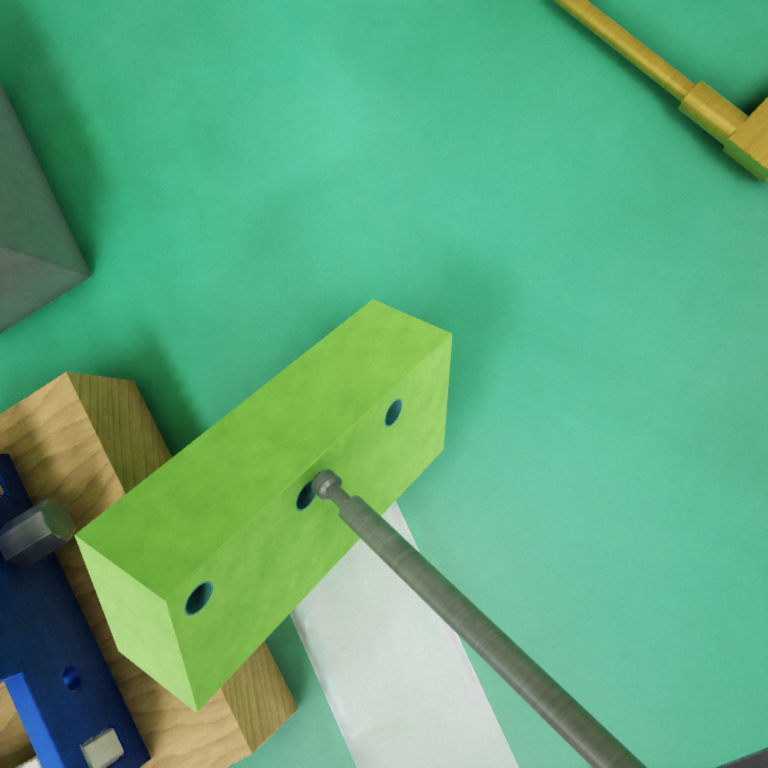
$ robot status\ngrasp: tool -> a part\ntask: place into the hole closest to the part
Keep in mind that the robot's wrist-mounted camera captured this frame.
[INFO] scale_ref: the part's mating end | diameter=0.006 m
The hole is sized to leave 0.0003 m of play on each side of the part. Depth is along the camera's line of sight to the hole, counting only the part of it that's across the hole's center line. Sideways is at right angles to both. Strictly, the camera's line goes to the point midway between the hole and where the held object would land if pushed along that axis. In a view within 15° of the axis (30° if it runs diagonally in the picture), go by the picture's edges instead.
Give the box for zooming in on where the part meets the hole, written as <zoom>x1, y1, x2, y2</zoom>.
<zoom>230, 320, 470, 560</zoom>
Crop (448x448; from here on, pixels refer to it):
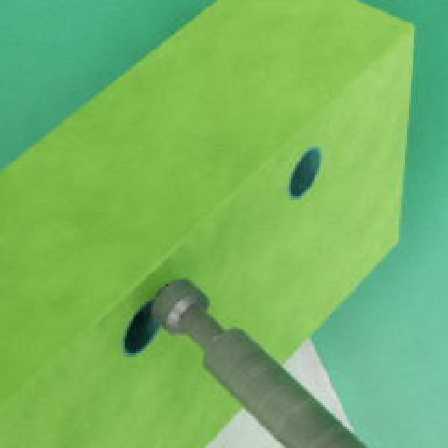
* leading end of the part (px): [168, 296]
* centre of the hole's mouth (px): [143, 327]
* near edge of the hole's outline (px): [131, 321]
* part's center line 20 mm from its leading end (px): [281, 404]
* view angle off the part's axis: 56°
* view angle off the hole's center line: 63°
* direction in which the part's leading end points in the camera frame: [-0.64, -0.51, 0.58]
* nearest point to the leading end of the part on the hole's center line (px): [156, 335]
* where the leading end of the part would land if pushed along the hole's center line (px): [155, 288]
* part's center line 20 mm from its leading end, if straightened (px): [312, 378]
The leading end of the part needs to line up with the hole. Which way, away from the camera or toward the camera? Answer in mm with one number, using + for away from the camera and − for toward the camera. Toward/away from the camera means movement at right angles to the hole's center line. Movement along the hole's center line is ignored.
2.4
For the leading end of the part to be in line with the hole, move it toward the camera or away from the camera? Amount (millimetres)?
away, 2.4 mm
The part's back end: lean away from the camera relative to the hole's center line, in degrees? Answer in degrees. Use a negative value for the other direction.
-8
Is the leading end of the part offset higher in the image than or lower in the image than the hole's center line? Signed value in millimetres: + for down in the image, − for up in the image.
-4.5
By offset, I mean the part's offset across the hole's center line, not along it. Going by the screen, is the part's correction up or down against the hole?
The correction is down on the screen.
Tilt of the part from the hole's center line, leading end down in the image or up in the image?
up
